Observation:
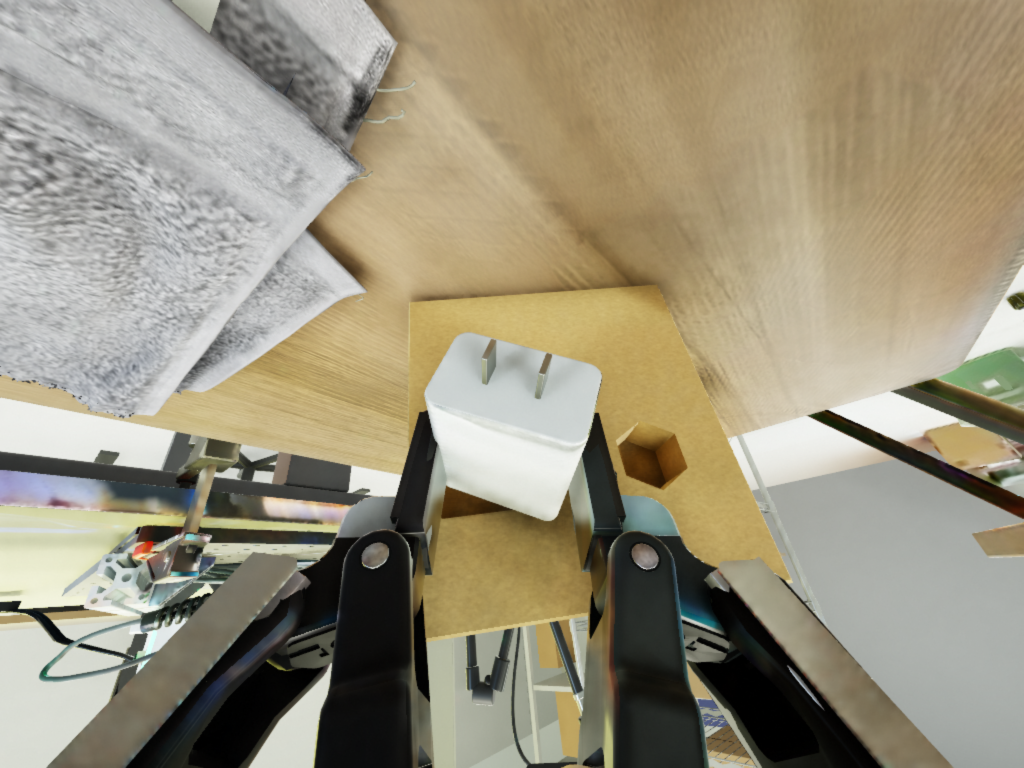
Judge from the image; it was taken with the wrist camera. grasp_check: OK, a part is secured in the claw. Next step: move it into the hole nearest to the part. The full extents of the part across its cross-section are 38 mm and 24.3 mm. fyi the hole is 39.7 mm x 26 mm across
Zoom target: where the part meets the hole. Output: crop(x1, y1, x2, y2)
crop(370, 300, 660, 590)
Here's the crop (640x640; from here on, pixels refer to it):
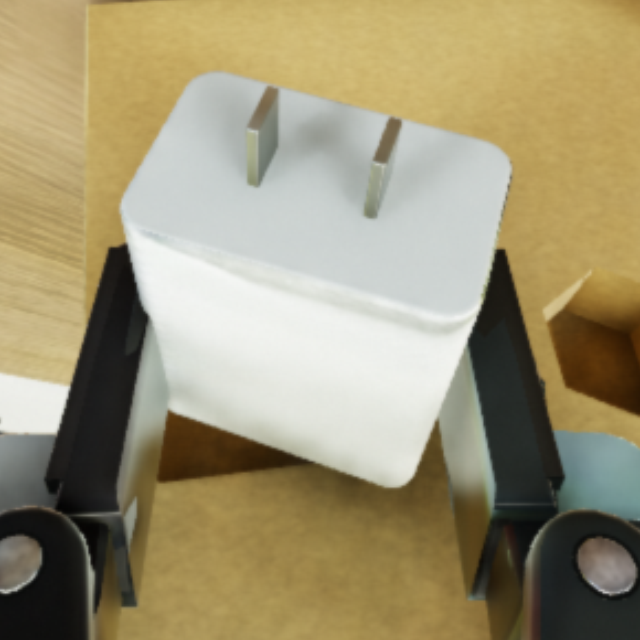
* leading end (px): (305, 376)
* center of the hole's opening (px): (266, 381)
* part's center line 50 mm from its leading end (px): (318, 168)
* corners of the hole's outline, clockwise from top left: (134, 316), (377, 290), (407, 451), (138, 486)
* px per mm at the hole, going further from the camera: 6.4
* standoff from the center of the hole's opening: 5 mm
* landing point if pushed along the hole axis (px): (304, 385)
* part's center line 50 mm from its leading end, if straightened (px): (320, 218)
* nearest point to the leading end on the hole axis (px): (265, 372)
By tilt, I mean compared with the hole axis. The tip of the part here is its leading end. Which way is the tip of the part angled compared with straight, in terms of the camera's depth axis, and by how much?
Toward the camera, 7°
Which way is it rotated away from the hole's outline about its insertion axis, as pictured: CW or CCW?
CW
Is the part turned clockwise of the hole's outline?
Yes.
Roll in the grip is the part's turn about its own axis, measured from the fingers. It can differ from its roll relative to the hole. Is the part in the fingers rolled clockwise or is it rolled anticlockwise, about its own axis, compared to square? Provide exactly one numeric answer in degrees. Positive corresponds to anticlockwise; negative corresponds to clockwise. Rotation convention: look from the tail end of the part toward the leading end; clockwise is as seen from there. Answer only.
-18
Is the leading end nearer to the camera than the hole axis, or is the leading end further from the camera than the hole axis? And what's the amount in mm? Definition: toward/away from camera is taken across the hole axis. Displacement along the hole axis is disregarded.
0 mm
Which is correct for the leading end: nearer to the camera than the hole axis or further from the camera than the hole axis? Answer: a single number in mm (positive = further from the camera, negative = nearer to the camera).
0
